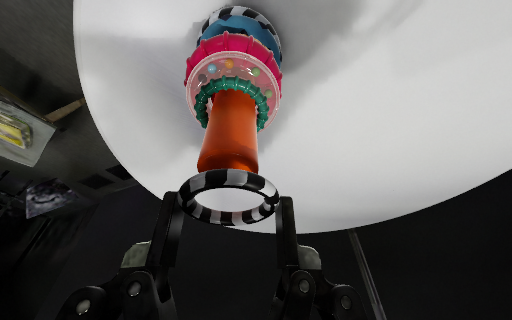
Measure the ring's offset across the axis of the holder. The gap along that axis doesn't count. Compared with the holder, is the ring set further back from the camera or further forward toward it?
Further back

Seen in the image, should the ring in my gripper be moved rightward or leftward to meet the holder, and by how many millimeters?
Leftward, 3.1 mm
